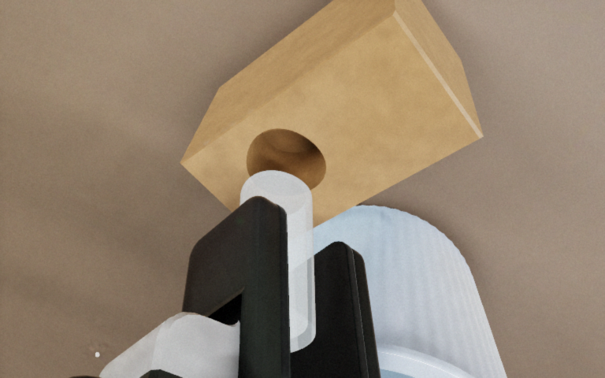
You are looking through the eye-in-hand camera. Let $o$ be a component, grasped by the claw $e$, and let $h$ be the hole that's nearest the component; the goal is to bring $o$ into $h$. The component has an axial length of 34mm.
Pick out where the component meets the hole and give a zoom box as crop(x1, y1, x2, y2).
crop(180, 80, 400, 300)
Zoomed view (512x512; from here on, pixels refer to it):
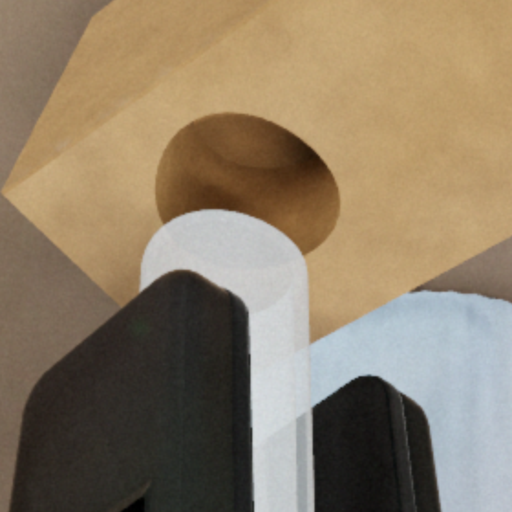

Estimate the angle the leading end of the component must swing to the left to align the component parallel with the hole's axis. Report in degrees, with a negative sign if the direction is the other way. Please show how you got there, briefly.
Leading end at (221, 271)
10 mm back along its center line: (220, 351)
If it were straight, that would be at (204, 340)
The difference has a component of 18.4 px to the right
At about 11.3 px/mm, that's 18.4 / 11.3 = 1.6 mm
Its tail end leans asin(1.6 / 10) = 9° that way, so its leading end points to the left
Answer: -9

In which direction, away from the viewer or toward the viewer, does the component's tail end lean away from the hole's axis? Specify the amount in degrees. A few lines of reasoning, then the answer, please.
If it were straight, the component would be seen about 39° from end-on
It's seen about 45° from end-on
Its tail end leans 45 - 39 = 6° away from the viewer, so its leading end points toward the viewer
Answer: 6° away

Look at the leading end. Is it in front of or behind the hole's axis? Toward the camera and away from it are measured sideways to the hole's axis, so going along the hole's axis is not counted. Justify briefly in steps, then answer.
Leading end at (221, 271), hole at (244, 196)
Gap along the axis ≈ 3.6 mm
Pushed straight in, it lands at (227, 249)
Its miss has a component of 55.6 px away from the viewer
Scale that way ≈ 8.45 px/mm
Offset = 55.6 / 8.45 = 6.6 mm
Answer: behind
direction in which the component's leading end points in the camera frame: [-0.03, -0.69, 0.72]
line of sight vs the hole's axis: 35°
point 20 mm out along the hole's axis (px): (210, 335)
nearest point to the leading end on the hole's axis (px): (238, 218)
